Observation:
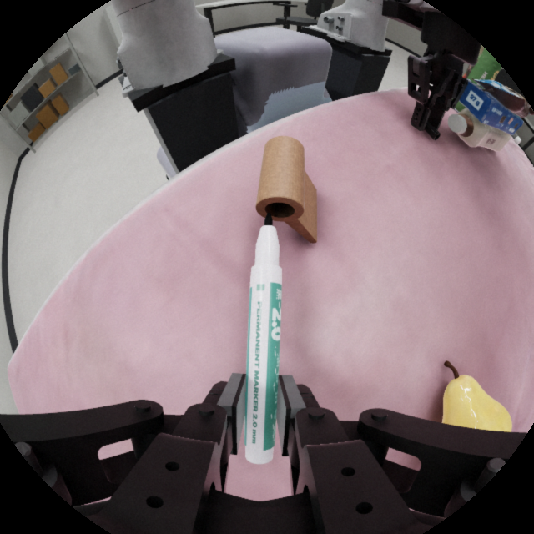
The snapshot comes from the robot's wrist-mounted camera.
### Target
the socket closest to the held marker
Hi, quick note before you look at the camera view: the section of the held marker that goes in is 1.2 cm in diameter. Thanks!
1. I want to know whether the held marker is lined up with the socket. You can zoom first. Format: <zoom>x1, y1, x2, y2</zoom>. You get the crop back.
<zoom>220, 180, 320, 280</zoom>
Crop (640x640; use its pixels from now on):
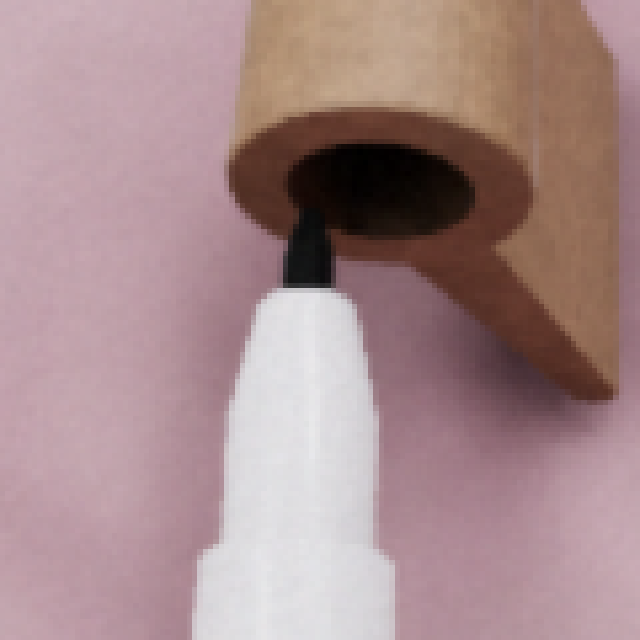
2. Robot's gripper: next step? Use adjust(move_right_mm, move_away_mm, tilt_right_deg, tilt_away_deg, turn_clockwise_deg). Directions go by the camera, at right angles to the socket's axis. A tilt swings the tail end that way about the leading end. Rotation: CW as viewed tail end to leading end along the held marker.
adjust(5.7, -2.4, -3, 0, 0)
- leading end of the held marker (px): (310, 213)
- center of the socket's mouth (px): (379, 193)
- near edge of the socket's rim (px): (386, 142)
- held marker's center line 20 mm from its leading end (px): (302, 430)
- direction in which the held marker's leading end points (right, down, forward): [0.04, -0.96, 0.26]
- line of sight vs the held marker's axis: 60°
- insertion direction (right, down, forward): [0.09, -0.96, 0.26]
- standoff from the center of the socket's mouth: 1 mm
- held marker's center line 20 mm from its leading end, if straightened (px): (288, 429)
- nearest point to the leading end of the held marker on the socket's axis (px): (378, 206)
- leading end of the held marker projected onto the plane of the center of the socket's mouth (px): (312, 201)
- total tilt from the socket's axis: 3°
